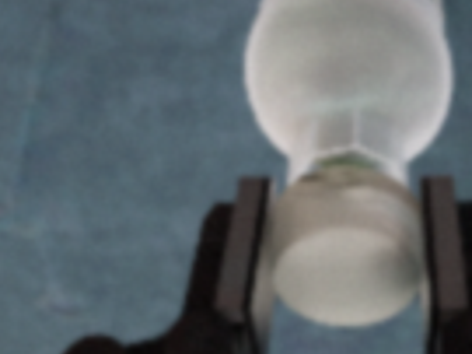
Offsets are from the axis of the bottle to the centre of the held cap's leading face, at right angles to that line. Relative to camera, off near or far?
Far
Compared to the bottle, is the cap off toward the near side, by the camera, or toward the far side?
Toward the far side, 1.9 mm.
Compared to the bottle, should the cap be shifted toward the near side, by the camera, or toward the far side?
Toward the near side, 1.9 mm.
